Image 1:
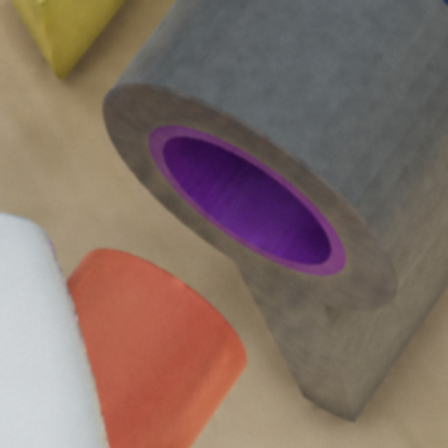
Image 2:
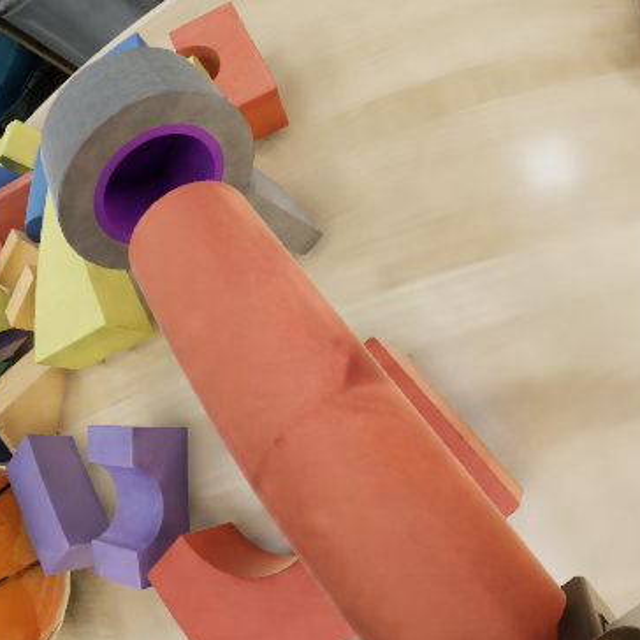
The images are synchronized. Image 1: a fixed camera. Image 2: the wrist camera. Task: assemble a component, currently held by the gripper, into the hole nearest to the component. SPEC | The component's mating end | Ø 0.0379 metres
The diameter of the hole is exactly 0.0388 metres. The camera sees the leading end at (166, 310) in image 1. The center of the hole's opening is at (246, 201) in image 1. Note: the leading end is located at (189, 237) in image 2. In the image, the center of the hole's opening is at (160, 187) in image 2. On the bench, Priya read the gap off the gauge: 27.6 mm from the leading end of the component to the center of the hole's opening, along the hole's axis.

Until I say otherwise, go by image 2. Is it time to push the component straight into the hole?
No. Tilt the component's rear end 3° away from the viewer, pivoting on its leading end. Then guide it straight in.
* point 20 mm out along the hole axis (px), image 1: (189, 281)
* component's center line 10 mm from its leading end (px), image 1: (137, 350)
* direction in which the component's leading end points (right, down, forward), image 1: [0.56, -0.76, 0.33]
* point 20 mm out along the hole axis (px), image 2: (181, 222)
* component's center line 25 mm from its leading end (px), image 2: (224, 292)
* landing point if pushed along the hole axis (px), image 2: (159, 187)
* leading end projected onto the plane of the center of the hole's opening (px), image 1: (245, 200)
